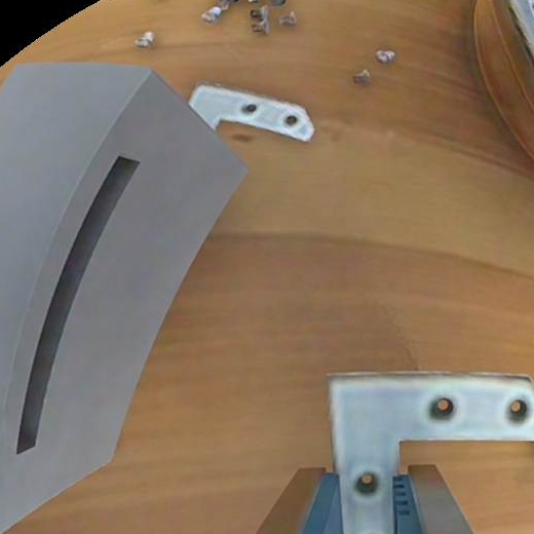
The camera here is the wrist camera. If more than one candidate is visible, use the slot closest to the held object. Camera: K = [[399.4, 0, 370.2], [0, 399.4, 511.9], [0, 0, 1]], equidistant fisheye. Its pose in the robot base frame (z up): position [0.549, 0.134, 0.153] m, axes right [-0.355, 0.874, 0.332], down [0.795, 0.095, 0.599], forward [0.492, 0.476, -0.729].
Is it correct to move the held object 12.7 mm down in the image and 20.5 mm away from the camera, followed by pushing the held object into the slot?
No. That move goes the wrong way. Tilt the held object's back end 10° up in the image and 4° towards the camera, pivoting on its leading end. Shift the held object 12.7 mm down in the image and 20.5 mm towards the camera. Then slide it straight in.

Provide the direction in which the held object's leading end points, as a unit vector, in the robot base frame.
[-0.38, -0.84, -0.39]

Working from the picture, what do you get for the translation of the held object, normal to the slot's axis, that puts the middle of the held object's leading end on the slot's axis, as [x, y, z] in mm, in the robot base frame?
[5.2, -11.1, 20.8]

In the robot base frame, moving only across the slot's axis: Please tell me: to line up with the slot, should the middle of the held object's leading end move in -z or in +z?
+z

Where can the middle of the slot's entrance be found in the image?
(58, 312)

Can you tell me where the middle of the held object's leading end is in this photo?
(326, 374)

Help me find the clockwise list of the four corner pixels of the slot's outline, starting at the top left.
(121, 151), (140, 162), (35, 446), (15, 456)

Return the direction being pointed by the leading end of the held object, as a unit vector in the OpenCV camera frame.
[-0.73, -0.61, -0.30]

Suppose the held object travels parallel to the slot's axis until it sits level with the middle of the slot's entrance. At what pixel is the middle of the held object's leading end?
(148, 277)

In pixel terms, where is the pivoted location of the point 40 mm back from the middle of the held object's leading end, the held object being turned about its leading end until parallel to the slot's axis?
(495, 484)

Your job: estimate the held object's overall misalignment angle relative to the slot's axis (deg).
11°
